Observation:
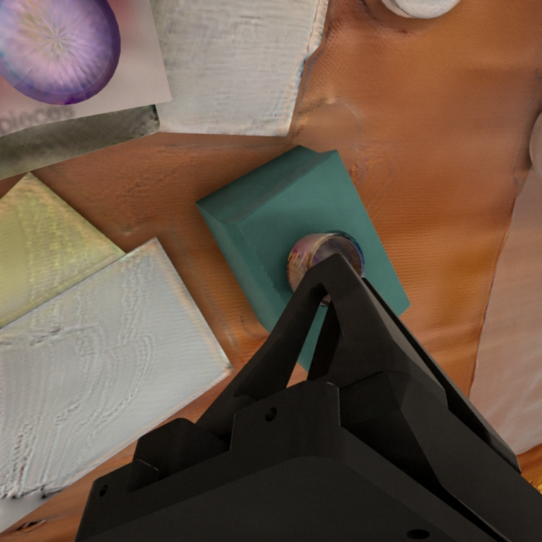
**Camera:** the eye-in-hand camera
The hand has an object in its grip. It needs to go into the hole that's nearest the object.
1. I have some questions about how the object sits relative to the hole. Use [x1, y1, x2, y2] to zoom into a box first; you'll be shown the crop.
[240, 180, 450, 390]
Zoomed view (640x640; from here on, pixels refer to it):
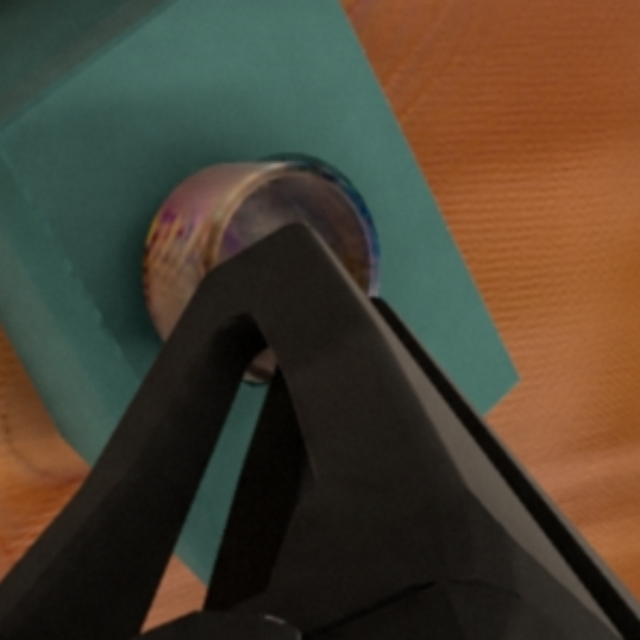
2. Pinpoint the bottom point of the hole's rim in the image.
[279, 393]
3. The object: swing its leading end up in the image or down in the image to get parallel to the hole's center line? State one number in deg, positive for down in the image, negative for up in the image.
0
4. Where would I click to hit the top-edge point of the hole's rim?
[299, 152]
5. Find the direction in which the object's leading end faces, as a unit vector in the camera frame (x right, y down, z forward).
[-0.53, -0.05, 0.85]
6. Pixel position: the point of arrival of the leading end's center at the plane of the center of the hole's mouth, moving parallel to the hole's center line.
[206, 267]
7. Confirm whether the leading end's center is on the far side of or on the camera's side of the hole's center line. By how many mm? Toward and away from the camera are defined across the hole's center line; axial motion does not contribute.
14 mm to the camera's side
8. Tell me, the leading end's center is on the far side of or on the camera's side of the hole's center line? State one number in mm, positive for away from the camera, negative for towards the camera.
-14
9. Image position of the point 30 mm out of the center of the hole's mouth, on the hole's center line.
[450, 286]
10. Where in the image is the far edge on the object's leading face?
[314, 276]
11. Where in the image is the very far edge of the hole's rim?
[380, 280]
